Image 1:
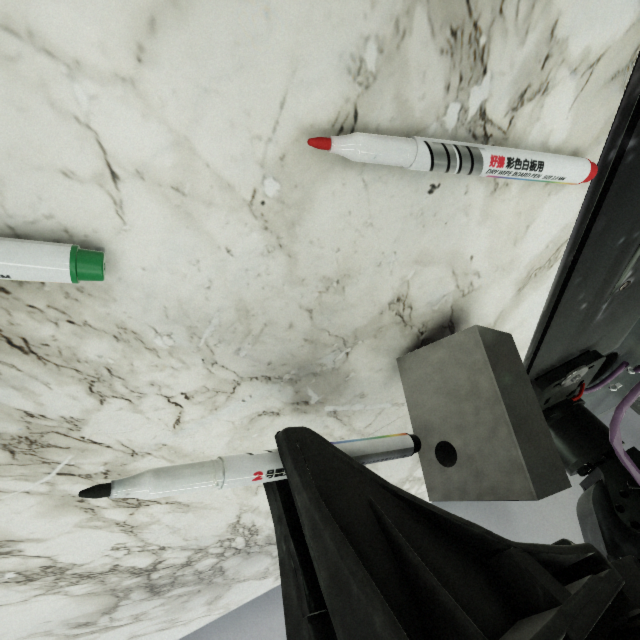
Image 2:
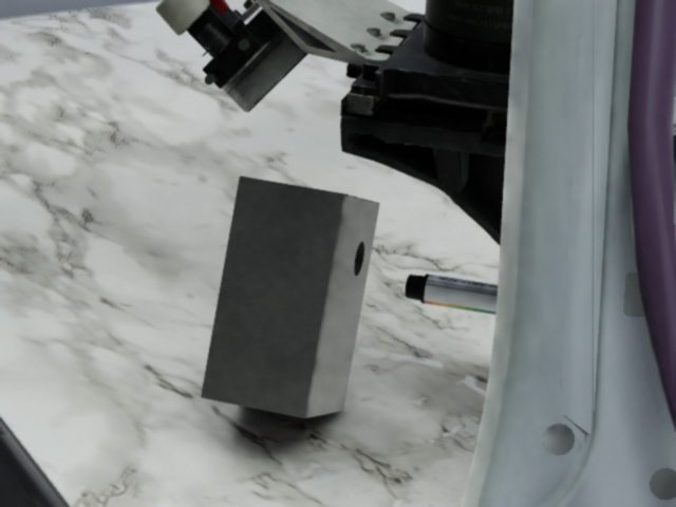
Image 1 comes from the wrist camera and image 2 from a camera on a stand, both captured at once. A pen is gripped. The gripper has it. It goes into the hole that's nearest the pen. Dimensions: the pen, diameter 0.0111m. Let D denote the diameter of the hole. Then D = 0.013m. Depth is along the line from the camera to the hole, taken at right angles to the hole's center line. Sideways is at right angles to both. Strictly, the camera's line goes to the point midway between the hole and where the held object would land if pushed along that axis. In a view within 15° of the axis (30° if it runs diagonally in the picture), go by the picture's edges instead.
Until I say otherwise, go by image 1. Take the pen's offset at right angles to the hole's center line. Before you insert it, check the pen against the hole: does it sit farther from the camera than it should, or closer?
Farther
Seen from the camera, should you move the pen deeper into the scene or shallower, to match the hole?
Shallower
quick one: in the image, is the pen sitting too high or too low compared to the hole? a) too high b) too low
a
